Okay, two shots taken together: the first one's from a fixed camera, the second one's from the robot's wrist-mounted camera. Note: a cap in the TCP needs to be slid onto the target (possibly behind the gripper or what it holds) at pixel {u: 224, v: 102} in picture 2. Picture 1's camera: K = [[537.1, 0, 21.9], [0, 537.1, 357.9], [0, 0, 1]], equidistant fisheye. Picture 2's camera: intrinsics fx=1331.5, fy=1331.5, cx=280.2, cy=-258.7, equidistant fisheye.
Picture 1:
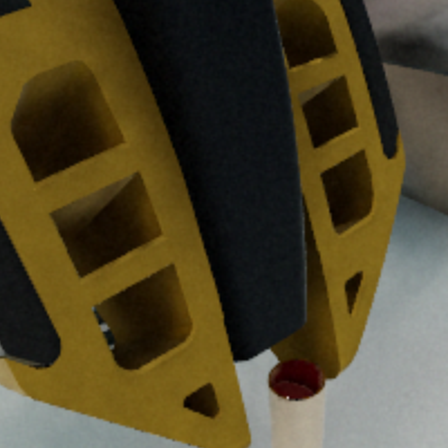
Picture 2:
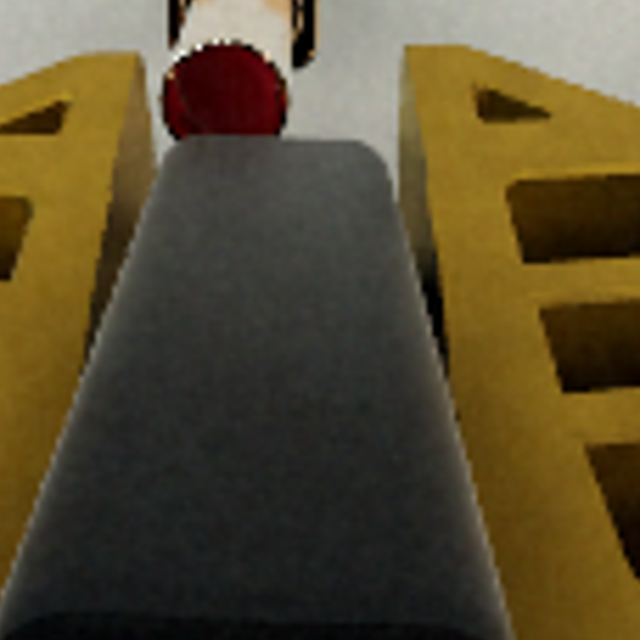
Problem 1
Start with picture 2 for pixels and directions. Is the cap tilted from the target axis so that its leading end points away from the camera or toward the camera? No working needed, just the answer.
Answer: away
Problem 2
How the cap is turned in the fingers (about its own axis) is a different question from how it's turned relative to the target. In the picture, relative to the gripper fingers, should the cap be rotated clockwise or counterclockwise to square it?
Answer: It should be rotated counterclockwise.
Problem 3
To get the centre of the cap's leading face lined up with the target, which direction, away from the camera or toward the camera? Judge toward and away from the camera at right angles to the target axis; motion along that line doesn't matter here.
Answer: toward
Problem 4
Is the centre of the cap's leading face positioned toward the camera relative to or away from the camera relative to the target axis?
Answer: away
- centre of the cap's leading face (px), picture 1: (244, 317)
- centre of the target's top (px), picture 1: (296, 378)
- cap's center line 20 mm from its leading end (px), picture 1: (228, 192)
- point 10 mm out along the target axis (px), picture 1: (294, 325)
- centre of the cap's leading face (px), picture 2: (271, 246)
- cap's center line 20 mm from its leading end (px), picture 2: (266, 374)
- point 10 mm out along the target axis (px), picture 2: (216, 144)
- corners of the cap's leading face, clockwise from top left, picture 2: (158, 131), (393, 139), (381, 352), (154, 344)
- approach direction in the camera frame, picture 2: [0.01, 0.01, 1.00]
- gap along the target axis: 9.7 mm
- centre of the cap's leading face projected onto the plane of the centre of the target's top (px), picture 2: (273, 197)
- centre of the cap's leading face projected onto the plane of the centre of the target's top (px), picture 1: (250, 367)
